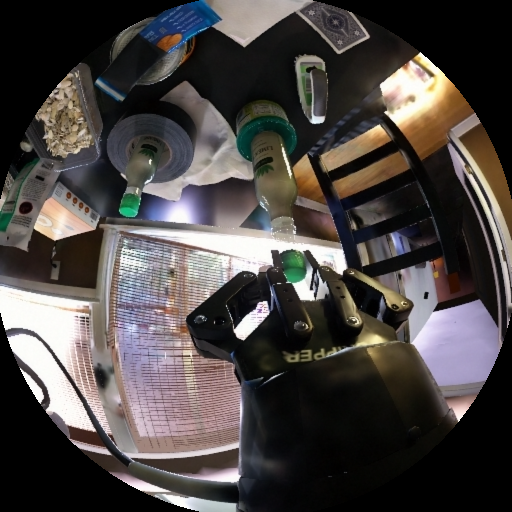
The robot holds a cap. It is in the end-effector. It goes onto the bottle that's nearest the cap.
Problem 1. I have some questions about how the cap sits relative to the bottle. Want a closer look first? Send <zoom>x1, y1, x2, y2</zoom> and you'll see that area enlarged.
<zoom>230, 200, 330, 300</zoom>
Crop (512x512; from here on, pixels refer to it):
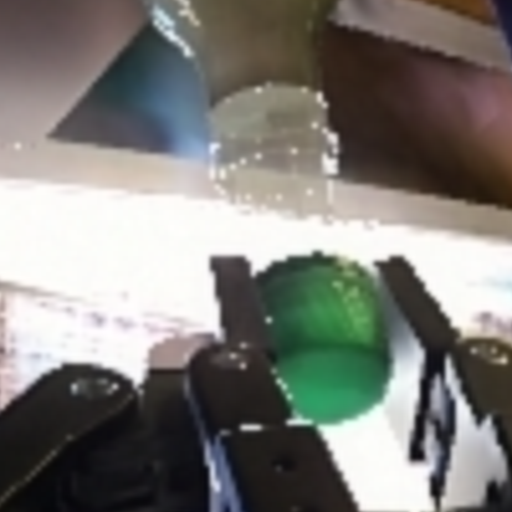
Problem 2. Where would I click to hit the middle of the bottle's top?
x=287, y=252
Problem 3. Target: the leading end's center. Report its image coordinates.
x=309, y=297
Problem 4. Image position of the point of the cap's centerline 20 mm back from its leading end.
x=322, y=388
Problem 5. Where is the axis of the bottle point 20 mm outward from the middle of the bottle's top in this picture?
x=301, y=356
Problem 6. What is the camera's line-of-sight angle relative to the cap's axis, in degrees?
51.2°
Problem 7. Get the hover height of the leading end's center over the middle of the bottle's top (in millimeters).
10 mm
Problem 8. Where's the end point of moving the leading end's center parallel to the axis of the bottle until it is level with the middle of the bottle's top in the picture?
x=302, y=247
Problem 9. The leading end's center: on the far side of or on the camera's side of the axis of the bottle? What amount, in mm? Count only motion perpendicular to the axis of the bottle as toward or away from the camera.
Unclear from this view: somewhere between 10 mm to the camera's side and 4 mm to the far side. I'd look again from closer, or from another side.
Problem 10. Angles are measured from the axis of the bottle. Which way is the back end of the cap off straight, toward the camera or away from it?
Toward the camera, by 23.7°.
